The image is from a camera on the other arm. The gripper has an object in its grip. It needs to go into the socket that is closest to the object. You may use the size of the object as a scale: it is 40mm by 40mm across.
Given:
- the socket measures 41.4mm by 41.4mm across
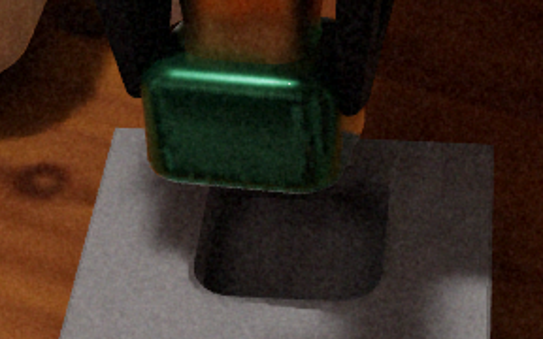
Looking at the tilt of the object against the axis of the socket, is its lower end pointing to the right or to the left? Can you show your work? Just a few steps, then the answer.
Lower end at [260, 150]
30 mm back along its center line: [253, 11]
If it were straight, that would be at [246, 36]
The difference has a component of 8.8 px to the right
At about 5.17 px/mm, that's 8.8 / 5.17 = 1.7 mm
Its back end leans asin(1.7 / 30) = 3° that way, so its lower end points to the left
So: left

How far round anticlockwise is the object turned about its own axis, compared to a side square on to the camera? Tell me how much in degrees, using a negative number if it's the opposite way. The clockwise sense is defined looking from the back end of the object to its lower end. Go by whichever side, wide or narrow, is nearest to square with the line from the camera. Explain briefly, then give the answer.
Across its lower end, its midline runs from [169, 142] to [351, 159]
Square to the camera, that would run from [165, 153] to [353, 148]
So it's rolled about 15° clockwise
So: -15

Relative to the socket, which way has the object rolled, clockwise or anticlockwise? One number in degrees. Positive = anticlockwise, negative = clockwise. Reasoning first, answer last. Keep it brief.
Across its lower end, its midline runs from [169, 142] to [351, 159]
Matched to the socket, that would run from [167, 147] to [353, 154]
So it's rolled about 6° clockwise
So: -6

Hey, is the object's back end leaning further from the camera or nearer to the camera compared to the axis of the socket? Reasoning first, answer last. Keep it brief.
Lower end at [260, 150]
30 mm back along its center line: [253, 11]
If it were straight, that would be at [246, 36]
The difference has a component of 31.3 px further from the camera
At about 3.3 px/mm, that's 31.3 / 3.3 = 9.5 mm
Its back end leans asin(9.5 / 30) = 18° that way, so its lower end points nearer to the camera
So: further

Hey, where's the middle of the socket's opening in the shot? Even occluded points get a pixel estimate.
[294, 228]

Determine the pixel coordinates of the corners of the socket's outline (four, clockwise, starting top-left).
[214, 159], [391, 167], [380, 303], [187, 294]

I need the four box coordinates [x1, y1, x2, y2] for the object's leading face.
[140, 106, 368, 201]

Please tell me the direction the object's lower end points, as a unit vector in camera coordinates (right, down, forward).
[-0.04, 0.82, 0.57]

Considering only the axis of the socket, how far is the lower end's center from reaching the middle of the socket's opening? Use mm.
23.4 mm

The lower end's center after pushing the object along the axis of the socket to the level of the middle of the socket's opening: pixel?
[269, 227]
